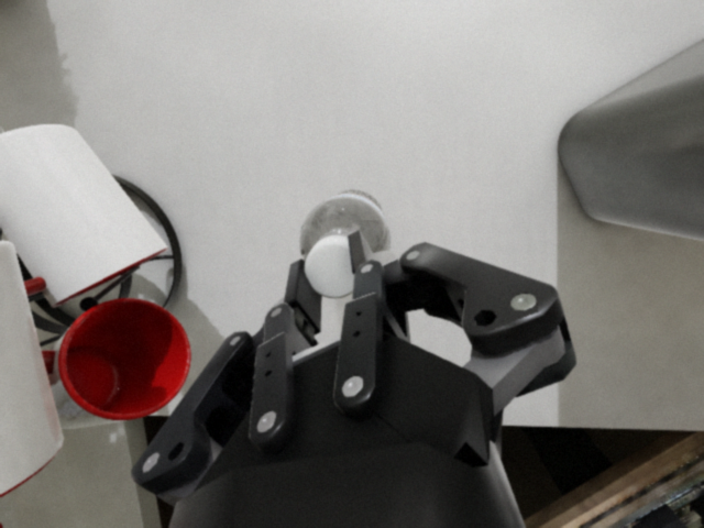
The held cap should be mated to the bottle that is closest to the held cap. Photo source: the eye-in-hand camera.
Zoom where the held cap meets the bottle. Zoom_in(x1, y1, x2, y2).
zoom_in(270, 180, 390, 300)
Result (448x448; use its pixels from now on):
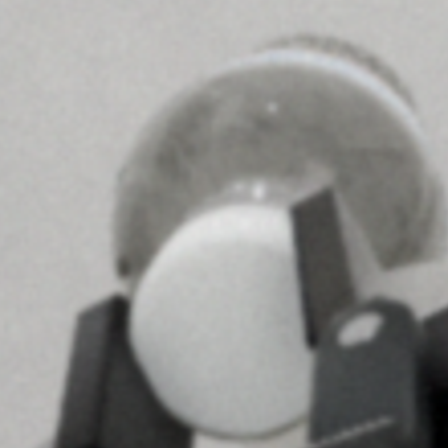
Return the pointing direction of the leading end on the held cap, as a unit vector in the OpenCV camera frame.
[0.05, -0.24, 0.97]
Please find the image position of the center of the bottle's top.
(259, 283)
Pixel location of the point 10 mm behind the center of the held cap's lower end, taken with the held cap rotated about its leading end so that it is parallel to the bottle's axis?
(241, 329)
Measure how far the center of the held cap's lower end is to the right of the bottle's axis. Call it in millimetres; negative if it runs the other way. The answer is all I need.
0.6
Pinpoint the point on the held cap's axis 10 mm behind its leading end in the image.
(241, 329)
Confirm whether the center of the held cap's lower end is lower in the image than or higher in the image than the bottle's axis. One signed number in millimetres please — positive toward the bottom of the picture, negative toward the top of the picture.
-1.8
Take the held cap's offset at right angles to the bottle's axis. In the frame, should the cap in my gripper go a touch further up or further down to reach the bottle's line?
down
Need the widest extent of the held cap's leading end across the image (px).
212
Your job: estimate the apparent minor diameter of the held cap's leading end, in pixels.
204
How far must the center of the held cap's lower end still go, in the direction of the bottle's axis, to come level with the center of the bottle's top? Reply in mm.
Hard to tell when looking along the axis: probably 19 to 42 mm. A look from the side would help.
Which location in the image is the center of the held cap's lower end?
(248, 311)
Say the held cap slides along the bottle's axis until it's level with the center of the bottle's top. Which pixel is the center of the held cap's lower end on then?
(262, 273)
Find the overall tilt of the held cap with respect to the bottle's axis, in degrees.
0.4
